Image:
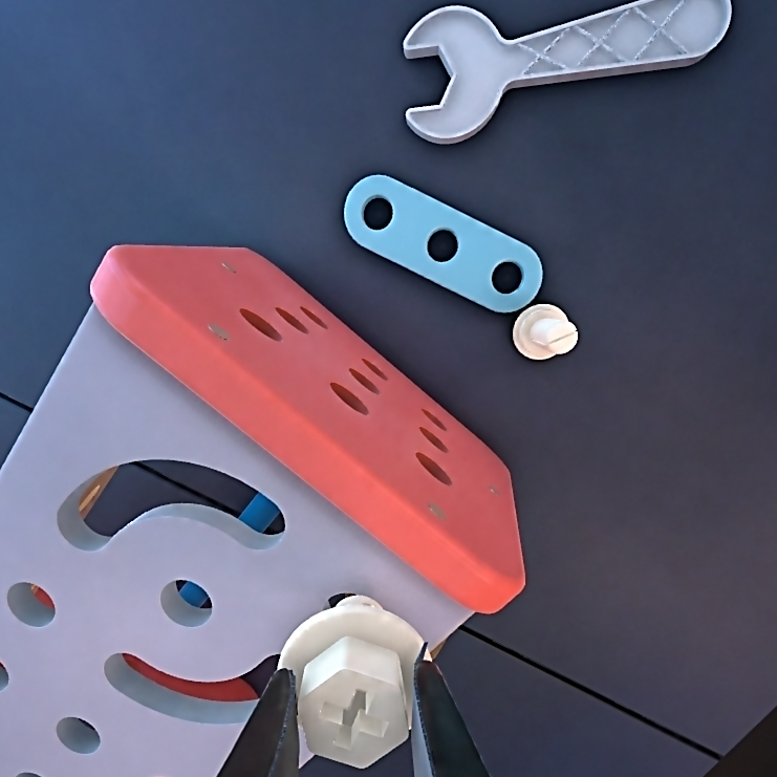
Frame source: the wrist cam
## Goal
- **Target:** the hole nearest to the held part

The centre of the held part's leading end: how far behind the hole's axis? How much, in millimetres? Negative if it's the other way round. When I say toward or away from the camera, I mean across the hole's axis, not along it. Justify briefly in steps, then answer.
Leading end at (357, 615), hole at (348, 617)
Gap along the axis ≈ 4.4 mm
Pushed straight in, it lands at (359, 606)
Its miss has a component of 14.4 px toward the viewer
Scale that way ≈ 3.12 px/mm
Offset = 14.4 / 3.12 = 4.6 mm
=> -4.6
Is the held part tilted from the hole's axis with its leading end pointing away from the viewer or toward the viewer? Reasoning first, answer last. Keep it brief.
Leading end at (357, 615)
30 mm back along its center line: (353, 692)
If it were straight, that would be at (334, 702)
The difference has a component of 14.2 px toward the viewer
At about 3.89 px/mm, that's 14.2 / 3.89 = 3.7 mm
Its rear end leans asin(3.7 / 30) = 7° that way, so its leading end points away from the viewer
=> away
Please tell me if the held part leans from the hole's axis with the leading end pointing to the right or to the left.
left
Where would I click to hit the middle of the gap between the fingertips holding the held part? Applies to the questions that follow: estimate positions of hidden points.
(355, 684)
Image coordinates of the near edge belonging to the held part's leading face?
(362, 593)
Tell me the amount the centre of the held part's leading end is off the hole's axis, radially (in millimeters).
5.0
